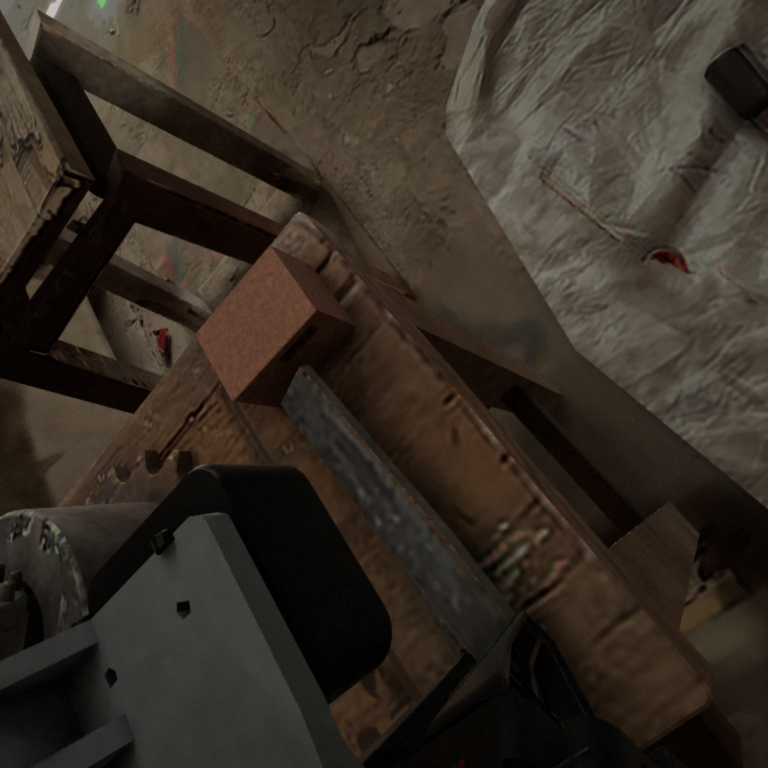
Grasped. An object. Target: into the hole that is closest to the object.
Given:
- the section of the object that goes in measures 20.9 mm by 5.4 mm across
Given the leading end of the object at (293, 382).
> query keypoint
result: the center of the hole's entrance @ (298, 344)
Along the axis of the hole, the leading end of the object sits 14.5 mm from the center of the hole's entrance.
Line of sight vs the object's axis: 61.6°
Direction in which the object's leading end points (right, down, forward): [-0.61, -0.69, 0.38]
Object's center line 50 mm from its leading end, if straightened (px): (357, 483)
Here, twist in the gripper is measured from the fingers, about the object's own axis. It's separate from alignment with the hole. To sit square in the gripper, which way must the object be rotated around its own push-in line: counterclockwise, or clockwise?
It must be rotated clockwise, by 13.7 degrees.
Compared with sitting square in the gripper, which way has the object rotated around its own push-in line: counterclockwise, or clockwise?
It has rotated counterclockwise, by 13.7 degrees.
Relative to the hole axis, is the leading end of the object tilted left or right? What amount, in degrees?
Left, 5.4°
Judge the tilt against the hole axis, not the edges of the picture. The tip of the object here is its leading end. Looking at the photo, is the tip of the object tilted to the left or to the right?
To the left.
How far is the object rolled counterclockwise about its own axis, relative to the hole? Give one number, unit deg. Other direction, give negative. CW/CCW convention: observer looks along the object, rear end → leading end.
13.9
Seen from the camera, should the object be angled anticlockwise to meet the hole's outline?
No
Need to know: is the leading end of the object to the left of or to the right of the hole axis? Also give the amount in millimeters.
Left, 10.1 mm
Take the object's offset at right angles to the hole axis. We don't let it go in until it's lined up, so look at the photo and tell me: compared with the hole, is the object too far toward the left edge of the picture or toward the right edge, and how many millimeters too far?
Toward the left edge, 10.1 mm
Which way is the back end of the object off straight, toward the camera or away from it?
Away from the camera, by 1.6°.
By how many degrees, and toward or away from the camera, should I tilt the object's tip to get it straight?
1.6 degrees, away from the camera.
